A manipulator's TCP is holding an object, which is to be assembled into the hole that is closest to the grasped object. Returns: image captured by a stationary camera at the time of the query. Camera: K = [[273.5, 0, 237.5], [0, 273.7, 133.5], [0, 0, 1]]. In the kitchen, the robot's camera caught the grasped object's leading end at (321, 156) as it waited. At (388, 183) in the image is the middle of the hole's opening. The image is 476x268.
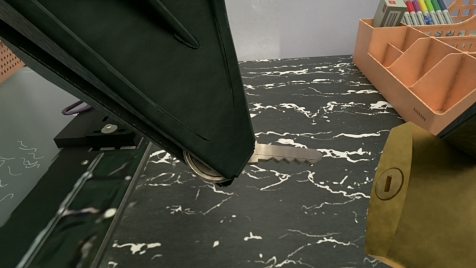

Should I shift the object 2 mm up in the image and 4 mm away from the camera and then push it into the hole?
Not yet. Tilt the object's back end 20° up in the image and 9° away from the camera, pivoting on its leading end. Roll it 12° clockwise, as seen from its back end. Then make that move, and slide it straight in.
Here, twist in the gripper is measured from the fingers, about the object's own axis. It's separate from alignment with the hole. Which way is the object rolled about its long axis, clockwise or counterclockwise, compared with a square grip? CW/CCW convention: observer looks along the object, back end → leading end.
Counterclockwise
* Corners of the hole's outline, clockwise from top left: (387, 175), (392, 174), (389, 191), (383, 192)
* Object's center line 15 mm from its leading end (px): (275, 152)
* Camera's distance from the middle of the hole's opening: 10.5 cm
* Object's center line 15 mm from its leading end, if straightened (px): (278, 134)
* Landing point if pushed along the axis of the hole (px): (392, 192)
